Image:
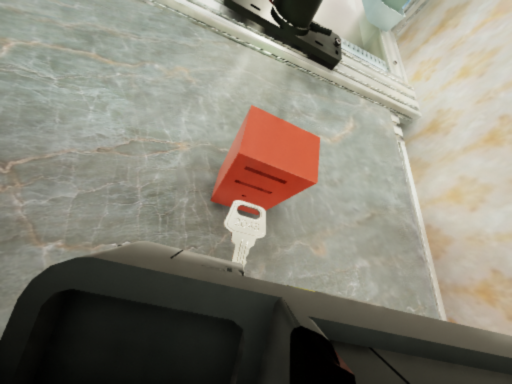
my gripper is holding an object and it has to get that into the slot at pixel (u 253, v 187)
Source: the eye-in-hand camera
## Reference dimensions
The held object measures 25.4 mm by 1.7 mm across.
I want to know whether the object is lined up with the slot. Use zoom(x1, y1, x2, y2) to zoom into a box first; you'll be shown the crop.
zoom(190, 160, 330, 300)
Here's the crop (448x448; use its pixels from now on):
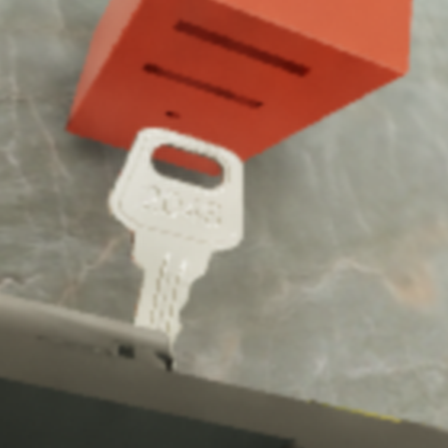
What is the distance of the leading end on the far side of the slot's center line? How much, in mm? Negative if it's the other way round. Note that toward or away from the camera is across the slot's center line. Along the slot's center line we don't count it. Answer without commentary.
-13
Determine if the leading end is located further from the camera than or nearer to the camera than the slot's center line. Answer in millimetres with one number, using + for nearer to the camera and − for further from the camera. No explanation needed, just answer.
+13
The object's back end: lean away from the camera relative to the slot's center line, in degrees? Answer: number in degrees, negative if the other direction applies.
0.0
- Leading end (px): (193, 139)
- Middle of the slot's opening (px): (203, 86)
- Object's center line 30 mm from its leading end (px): (158, 306)
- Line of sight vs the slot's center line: 65.2 deg
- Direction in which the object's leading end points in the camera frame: [0.18, -0.90, 0.40]
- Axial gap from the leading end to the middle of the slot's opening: 17 mm
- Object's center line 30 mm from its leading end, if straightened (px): (158, 305)
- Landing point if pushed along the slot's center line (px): (210, 59)
